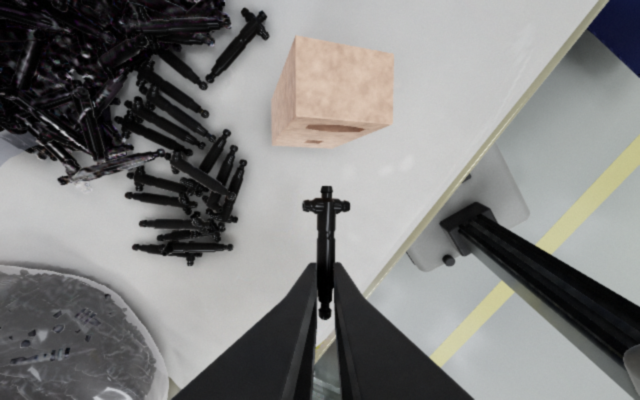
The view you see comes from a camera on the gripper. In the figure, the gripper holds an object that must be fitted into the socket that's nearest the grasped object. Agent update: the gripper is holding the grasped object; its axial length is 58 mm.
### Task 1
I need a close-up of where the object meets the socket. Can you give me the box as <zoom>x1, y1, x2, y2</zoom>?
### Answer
<zoom>200, 50, 460, 310</zoom>
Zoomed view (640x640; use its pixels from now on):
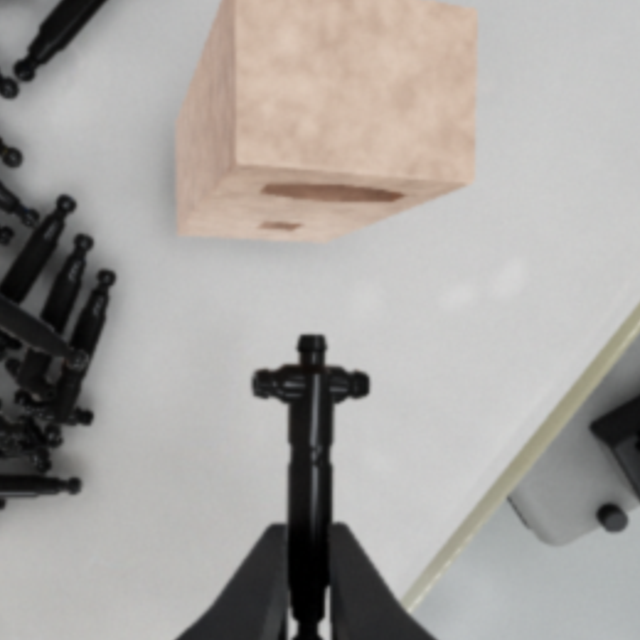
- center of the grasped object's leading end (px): [312, 335]
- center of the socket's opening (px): [333, 193]
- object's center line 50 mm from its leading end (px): [308, 614]
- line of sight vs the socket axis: 77°
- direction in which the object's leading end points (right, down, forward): [0.01, -1.00, 0.01]
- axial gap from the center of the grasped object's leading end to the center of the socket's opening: 25.2 mm
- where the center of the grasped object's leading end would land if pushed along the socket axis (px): [312, 193]
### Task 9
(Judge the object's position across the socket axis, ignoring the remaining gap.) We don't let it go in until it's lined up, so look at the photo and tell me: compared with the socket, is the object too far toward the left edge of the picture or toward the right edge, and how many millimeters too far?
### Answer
Toward the left edge, 3.7 mm
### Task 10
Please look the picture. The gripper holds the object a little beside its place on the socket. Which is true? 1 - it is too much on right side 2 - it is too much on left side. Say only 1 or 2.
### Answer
2
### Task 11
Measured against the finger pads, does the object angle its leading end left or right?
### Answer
right
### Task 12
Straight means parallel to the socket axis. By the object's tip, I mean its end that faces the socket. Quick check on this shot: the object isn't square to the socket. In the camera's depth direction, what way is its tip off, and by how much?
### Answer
Away from the camera, 4°
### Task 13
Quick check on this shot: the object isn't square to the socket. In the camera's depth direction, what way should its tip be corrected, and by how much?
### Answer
Toward the camera, 4°
